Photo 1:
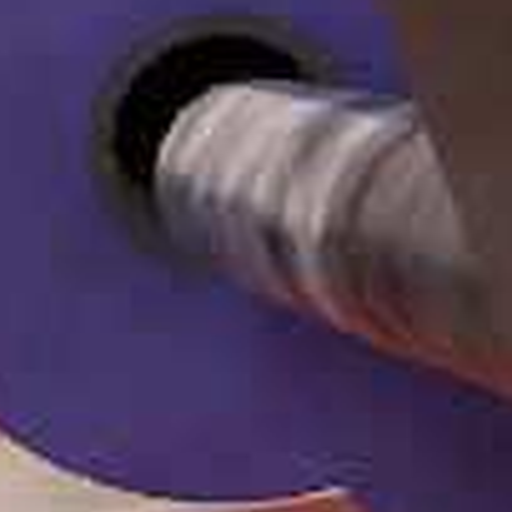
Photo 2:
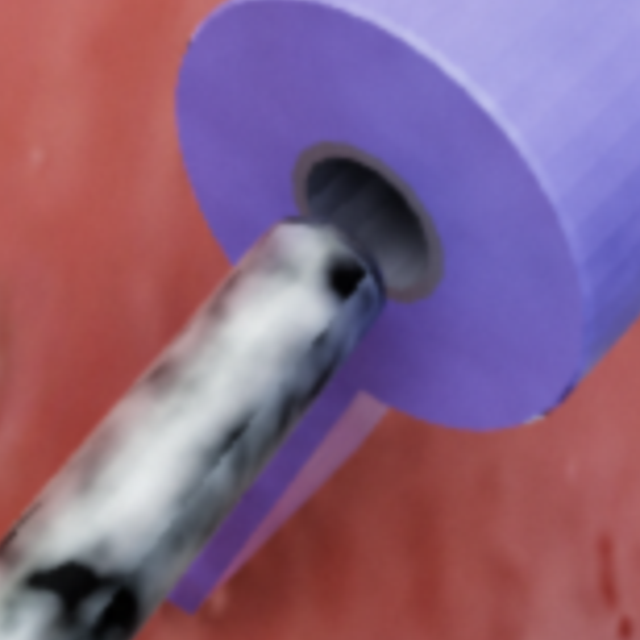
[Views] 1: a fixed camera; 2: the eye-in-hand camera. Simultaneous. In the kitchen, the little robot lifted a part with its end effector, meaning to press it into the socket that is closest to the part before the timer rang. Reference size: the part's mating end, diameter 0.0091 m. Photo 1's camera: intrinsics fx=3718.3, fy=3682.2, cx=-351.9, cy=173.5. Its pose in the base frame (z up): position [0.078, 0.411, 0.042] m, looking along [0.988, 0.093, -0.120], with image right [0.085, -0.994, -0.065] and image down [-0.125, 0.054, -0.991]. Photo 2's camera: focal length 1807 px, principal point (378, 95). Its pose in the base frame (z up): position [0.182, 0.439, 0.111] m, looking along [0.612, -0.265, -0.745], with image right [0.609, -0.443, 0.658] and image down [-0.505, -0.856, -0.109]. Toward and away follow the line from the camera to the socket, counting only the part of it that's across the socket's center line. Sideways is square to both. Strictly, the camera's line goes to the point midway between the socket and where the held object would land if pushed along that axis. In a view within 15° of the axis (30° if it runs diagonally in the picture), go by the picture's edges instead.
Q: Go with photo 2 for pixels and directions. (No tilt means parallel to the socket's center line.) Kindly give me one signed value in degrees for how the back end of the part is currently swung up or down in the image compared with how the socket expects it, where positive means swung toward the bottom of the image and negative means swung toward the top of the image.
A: +7°
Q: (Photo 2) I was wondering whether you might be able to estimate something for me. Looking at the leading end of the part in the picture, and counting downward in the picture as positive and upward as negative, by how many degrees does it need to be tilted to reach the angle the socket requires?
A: +7°
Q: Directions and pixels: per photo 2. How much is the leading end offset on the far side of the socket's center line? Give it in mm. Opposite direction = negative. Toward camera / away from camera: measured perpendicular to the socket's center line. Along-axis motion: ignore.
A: 1.5
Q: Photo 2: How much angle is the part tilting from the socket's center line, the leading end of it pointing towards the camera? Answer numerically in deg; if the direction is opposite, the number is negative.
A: -1
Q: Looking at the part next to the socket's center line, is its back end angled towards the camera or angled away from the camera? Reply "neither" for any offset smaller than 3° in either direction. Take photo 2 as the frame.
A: neither
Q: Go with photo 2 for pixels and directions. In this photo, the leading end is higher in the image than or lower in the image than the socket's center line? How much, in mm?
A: Lower, 0.4 mm
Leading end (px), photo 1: (251, 177)
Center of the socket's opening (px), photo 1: (223, 144)
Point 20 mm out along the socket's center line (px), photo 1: (256, 201)
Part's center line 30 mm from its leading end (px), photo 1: (400, 220)
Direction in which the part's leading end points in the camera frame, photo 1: [-0.02, -0.05, 1.00]
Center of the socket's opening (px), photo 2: (366, 223)
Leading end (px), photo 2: (334, 260)
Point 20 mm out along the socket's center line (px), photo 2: (157, 409)
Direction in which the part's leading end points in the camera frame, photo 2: [0.51, -0.59, 0.62]
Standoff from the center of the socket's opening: 2.8 mm
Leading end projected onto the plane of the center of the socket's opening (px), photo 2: (360, 236)
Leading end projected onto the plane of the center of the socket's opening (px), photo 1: (246, 170)
